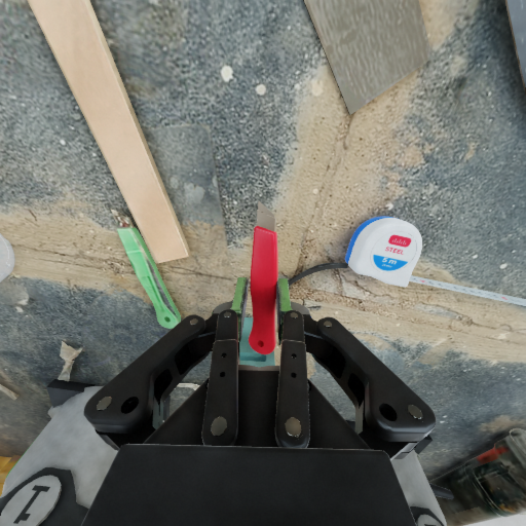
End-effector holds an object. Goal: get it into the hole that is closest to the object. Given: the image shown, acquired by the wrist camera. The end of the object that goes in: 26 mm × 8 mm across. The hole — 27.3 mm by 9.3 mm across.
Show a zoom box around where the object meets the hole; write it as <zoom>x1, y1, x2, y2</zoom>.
<zoom>190, 250, 310, 370</zoom>
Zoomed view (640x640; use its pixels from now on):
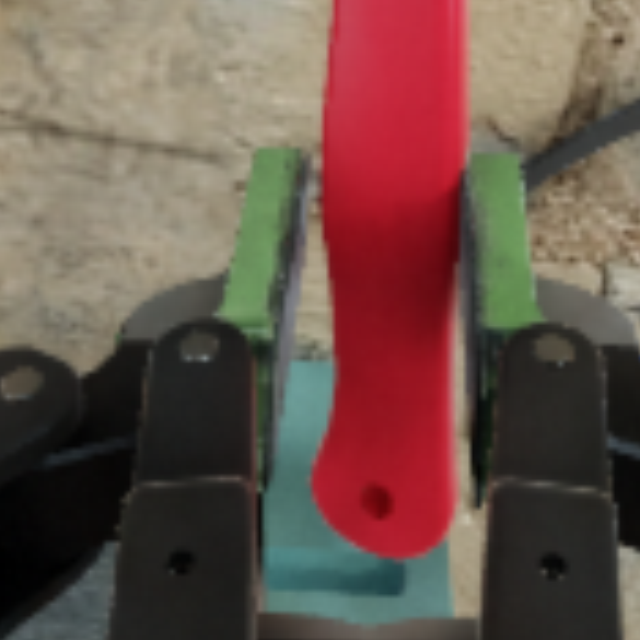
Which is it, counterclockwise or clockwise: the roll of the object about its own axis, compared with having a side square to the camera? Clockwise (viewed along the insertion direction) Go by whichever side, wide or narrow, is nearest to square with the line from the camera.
clockwise
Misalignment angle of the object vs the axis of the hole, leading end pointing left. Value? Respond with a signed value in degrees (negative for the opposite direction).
-4
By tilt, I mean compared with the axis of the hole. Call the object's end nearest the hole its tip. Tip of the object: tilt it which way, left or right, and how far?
4° to the left
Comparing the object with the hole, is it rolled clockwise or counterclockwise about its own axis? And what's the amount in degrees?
20° clockwise
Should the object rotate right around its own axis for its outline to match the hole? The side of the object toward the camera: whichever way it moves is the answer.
yes
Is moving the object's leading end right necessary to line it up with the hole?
no
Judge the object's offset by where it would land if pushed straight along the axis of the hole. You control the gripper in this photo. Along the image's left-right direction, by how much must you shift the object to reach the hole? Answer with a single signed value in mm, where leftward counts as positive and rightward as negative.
+8 mm
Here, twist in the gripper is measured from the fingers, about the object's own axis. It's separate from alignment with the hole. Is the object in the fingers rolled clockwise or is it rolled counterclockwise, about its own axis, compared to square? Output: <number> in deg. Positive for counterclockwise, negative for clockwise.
-18
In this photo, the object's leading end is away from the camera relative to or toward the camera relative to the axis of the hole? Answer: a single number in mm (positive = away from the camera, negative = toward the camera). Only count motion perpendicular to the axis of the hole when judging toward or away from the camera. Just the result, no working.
1
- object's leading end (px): [382, 543]
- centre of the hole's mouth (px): [332, 571]
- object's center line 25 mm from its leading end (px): [384, 435]
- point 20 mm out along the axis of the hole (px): [340, 488]
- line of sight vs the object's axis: 42°
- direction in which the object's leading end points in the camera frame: [-0.02, 0.92, 0.40]
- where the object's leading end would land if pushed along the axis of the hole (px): [378, 573]
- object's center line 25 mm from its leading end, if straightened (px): [394, 436]
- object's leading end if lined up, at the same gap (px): [335, 540]
